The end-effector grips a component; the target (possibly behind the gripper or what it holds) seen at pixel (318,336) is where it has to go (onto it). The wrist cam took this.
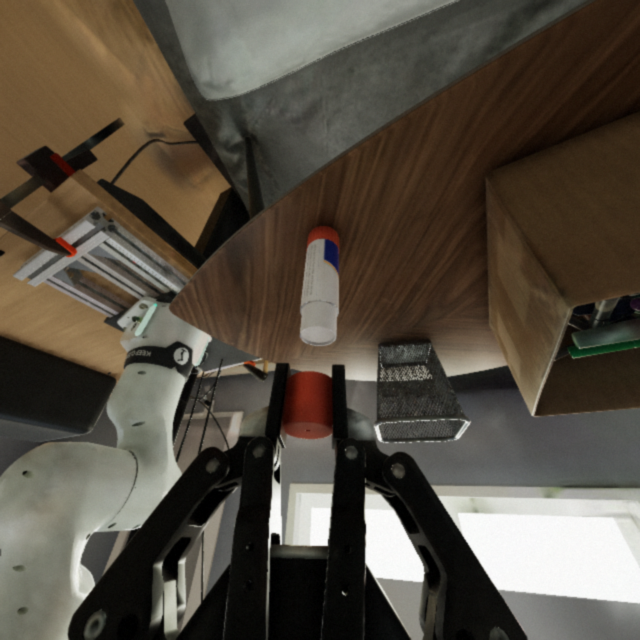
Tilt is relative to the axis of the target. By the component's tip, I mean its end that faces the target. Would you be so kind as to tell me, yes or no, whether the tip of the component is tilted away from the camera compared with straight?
Yes
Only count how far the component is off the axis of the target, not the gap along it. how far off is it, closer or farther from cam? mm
farther, 1.8 mm
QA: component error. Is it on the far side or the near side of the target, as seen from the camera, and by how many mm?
Far side, 1.8 mm
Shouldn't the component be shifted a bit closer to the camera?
Yes
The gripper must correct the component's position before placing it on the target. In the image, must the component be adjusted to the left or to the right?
To the right
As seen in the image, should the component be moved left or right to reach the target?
Right
